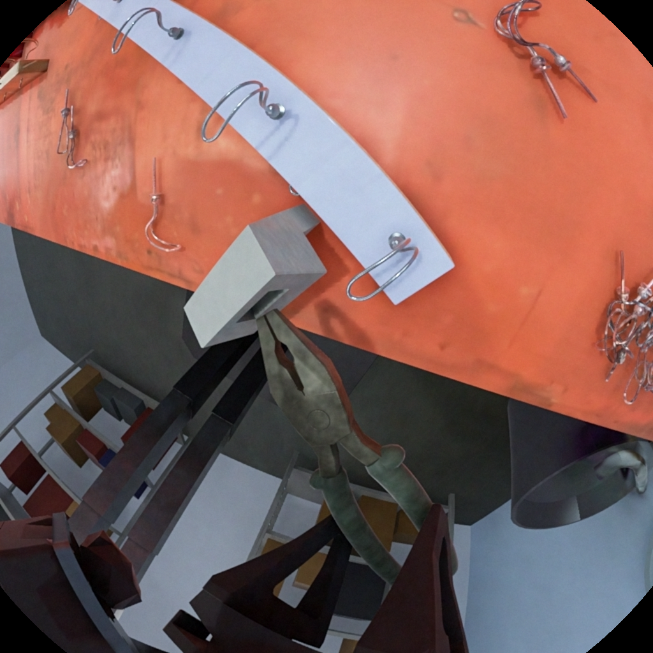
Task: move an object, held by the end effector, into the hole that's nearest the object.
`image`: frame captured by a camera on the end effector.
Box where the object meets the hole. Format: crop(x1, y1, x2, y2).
crop(160, 290, 380, 510)
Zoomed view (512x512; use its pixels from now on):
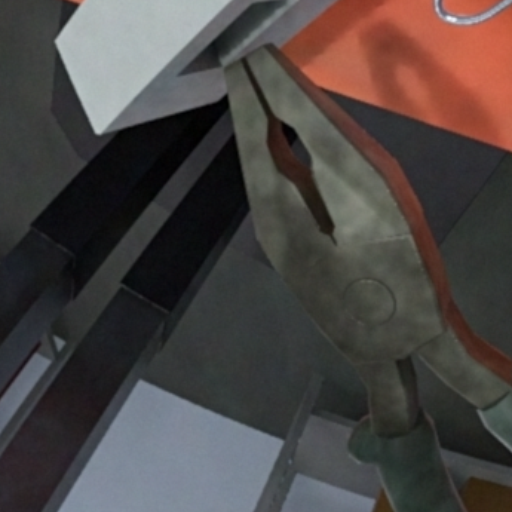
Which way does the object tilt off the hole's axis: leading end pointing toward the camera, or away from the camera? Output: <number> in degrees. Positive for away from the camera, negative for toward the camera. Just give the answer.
-10
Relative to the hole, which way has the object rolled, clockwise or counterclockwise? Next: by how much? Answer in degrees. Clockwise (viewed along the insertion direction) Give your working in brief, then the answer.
Across its leading end, its midline runs from (226, 67) to (269, 41)
Matched to the hole, that would run from (230, 65) to (265, 43)
So it's rolled about 17° clockwise
Final answer: Clockwise, 17 deg
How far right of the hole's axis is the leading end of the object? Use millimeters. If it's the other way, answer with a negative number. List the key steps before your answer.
Leading end at (247, 54), hole at (236, 37)
Gap along the axis ≈ 3.4 mm
Pushed straight in, it lands at (238, 37)
Its miss has a component of 1.9 px right
Scale that way ≈ 6.14 px/mm
Offset = 1.9 / 6.14 = 0.3 mm
Final answer: 0.3
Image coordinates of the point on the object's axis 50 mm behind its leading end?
(392, 316)
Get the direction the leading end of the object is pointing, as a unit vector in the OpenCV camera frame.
[-0.47, -0.88, -0.05]
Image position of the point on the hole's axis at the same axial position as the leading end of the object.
(245, 55)
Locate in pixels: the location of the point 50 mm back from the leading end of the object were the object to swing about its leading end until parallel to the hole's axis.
(403, 327)
